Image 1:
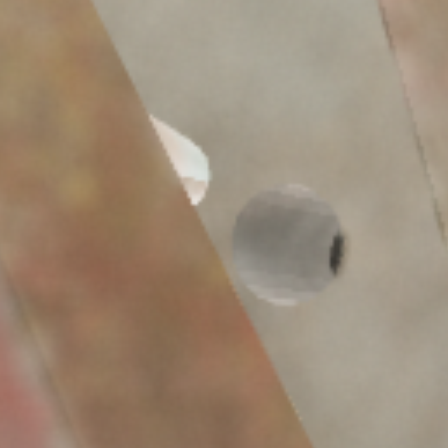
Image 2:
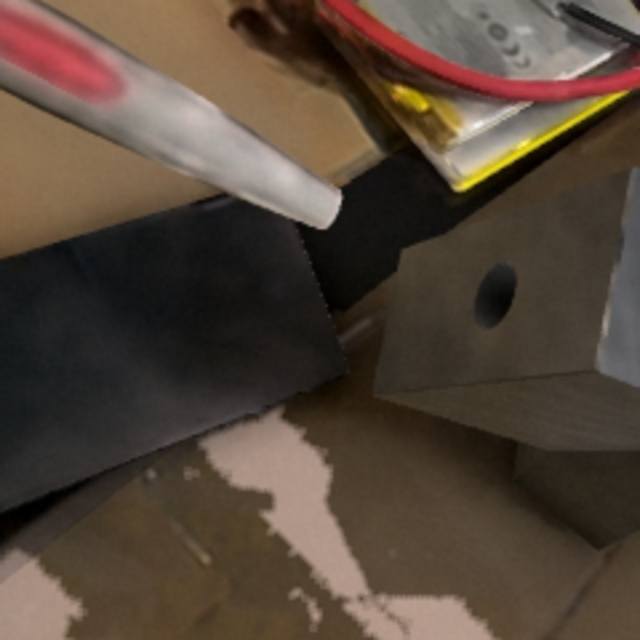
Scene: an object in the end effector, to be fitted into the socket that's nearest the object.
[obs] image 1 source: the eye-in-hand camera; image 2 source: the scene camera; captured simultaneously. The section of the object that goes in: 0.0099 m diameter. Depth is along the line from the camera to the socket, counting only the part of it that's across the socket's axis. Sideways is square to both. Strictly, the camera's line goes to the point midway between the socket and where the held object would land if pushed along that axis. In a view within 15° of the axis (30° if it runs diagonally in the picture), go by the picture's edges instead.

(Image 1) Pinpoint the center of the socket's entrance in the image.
[286, 244]
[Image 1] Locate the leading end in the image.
[173, 175]
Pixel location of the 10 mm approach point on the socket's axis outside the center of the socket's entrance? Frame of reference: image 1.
[240, 236]
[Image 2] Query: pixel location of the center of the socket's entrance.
[494, 295]
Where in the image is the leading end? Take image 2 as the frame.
[330, 210]
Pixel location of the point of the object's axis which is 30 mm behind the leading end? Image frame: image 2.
[111, 93]
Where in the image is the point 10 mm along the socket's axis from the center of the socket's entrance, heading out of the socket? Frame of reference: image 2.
[441, 273]
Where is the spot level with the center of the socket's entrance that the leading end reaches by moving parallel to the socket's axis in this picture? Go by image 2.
[488, 278]
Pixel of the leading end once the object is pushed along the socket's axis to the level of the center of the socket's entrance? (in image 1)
[311, 204]
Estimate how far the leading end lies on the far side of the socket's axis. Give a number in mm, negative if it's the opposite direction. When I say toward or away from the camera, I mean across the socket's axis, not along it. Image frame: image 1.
-1.7
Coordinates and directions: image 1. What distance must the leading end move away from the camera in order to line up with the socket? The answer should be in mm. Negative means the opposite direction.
1.7
